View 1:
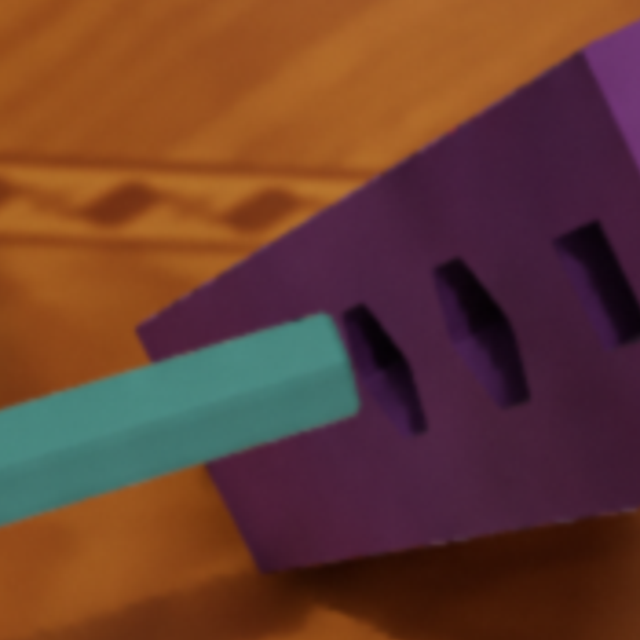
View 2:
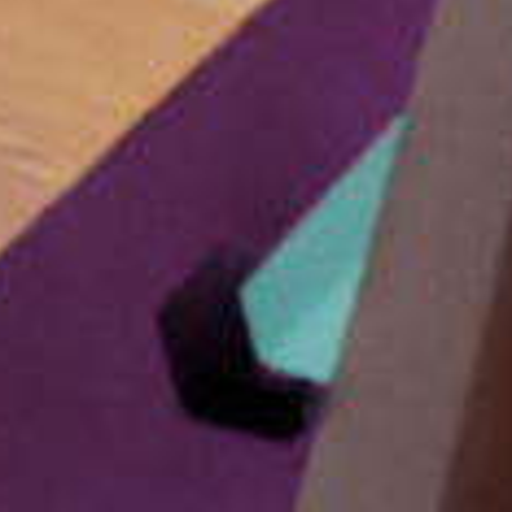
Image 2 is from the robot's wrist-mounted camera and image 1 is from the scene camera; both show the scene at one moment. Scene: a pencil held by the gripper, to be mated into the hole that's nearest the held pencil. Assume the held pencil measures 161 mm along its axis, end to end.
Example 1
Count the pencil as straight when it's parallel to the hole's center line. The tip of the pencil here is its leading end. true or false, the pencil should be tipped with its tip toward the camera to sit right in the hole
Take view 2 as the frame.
false

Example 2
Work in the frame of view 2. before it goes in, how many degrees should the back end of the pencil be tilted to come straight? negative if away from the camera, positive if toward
+4°

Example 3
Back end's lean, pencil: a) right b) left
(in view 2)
a

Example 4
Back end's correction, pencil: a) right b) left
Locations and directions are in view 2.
b

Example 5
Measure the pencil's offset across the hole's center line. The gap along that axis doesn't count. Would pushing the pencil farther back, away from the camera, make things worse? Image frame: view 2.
No

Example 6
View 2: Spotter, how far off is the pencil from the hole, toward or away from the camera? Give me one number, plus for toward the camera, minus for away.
+1.2 mm

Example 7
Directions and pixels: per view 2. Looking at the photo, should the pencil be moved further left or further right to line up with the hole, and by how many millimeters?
Further left, 2.5 mm

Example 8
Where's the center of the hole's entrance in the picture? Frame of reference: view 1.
[480, 334]

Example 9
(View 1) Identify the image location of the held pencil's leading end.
[342, 363]

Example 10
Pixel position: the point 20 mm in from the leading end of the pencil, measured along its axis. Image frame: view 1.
[78, 444]

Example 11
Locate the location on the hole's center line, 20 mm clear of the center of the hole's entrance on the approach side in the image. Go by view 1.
[252, 451]

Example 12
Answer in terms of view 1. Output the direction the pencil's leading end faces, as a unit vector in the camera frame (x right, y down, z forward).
[0.92, -0.31, 0.25]

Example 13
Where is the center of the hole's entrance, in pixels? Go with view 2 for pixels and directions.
[258, 340]

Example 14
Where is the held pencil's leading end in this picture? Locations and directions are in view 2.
[305, 314]

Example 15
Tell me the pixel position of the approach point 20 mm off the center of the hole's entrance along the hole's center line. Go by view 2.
[282, 236]

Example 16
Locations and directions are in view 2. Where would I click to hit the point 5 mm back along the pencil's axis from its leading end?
[332, 288]

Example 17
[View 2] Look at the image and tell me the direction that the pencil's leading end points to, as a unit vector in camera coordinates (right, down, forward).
[-0.36, 0.53, 0.77]

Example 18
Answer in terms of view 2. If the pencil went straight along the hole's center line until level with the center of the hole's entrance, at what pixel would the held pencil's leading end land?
[291, 367]

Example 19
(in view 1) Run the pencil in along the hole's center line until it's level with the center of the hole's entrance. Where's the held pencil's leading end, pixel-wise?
[463, 302]
